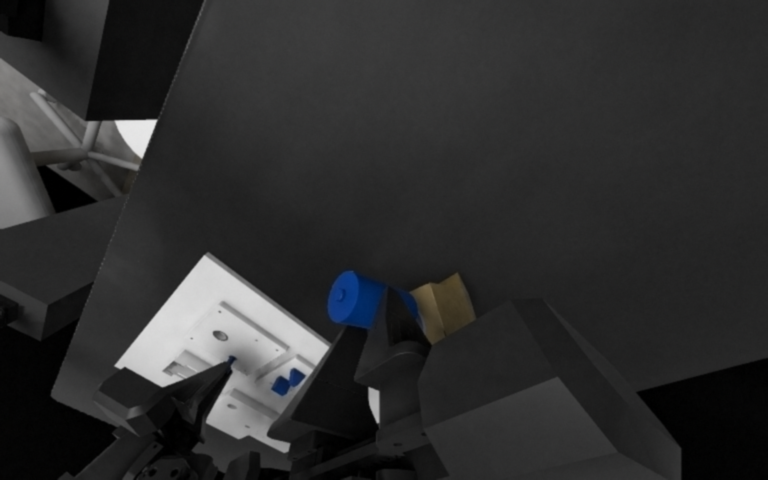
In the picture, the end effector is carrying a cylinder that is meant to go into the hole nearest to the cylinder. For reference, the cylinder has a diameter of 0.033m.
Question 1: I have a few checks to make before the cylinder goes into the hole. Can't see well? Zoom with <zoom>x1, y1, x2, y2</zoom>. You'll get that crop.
<zoom>330, 240, 480, 390</zoom>
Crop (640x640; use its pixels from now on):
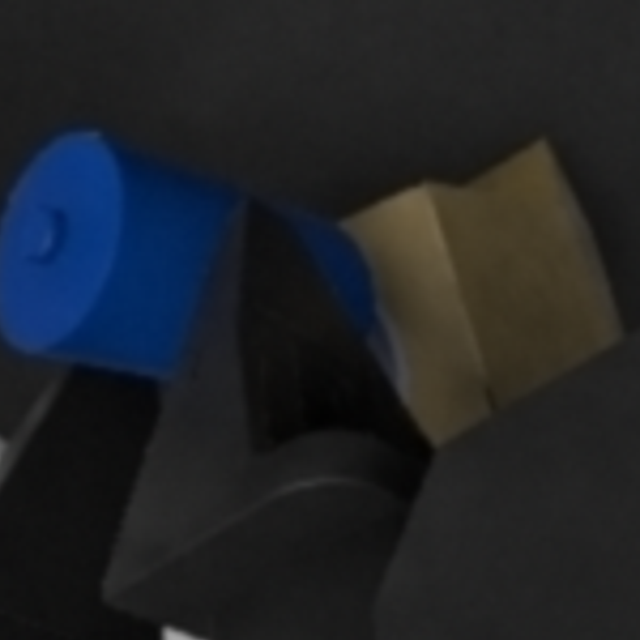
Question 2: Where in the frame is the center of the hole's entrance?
(322, 376)
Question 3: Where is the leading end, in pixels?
(306, 308)
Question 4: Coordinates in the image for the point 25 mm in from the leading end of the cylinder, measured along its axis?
(209, 281)
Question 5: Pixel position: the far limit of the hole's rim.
(255, 375)
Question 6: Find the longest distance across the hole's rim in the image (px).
198 px
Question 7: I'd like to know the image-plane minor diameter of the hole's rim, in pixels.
142 px
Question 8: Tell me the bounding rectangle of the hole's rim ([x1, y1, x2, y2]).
[255, 280, 399, 478]
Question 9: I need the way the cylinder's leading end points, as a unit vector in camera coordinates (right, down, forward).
[0.71, 0.38, 0.60]
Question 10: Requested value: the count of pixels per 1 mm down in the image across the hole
5.6
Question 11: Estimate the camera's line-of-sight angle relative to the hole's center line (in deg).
39 degrees
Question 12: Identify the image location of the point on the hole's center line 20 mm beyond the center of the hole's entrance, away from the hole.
(251, 380)
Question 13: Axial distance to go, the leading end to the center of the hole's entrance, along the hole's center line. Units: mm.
8.2 mm
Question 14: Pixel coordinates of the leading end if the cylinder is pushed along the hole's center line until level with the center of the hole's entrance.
(333, 308)
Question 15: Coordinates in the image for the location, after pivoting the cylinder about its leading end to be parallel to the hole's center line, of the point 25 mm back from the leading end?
(211, 306)
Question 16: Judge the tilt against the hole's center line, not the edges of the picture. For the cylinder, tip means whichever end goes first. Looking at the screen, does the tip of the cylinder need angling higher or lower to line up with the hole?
Higher
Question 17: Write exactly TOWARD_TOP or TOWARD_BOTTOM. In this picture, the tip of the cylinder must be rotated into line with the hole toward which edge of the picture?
TOWARD_TOP
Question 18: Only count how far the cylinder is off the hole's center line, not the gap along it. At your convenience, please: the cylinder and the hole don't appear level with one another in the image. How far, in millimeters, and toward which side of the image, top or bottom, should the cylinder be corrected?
Toward the bottom, 12.2 mm
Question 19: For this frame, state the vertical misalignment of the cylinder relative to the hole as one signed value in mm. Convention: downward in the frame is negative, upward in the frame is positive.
+12.2 mm
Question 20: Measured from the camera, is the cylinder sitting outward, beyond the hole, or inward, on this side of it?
Inward
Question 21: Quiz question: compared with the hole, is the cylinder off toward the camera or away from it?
Toward it
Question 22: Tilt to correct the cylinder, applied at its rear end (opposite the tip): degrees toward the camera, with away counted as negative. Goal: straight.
2°
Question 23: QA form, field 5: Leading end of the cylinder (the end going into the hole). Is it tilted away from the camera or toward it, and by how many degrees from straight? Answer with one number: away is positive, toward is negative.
-2°
